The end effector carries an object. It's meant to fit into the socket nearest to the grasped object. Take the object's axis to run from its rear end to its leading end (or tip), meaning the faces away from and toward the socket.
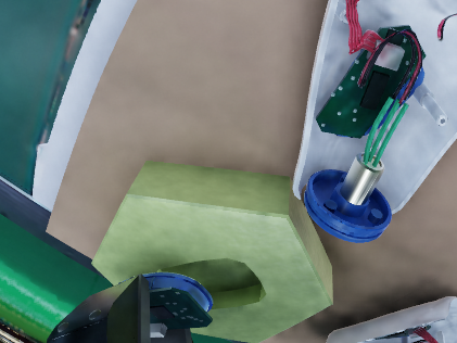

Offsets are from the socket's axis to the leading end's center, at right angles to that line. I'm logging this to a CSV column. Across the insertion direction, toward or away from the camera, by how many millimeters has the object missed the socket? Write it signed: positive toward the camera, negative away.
-7.4

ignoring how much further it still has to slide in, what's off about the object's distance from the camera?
it's too far

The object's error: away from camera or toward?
Away from the camera.

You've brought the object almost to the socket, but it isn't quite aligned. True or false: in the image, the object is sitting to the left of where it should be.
True

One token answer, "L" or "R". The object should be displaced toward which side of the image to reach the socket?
R
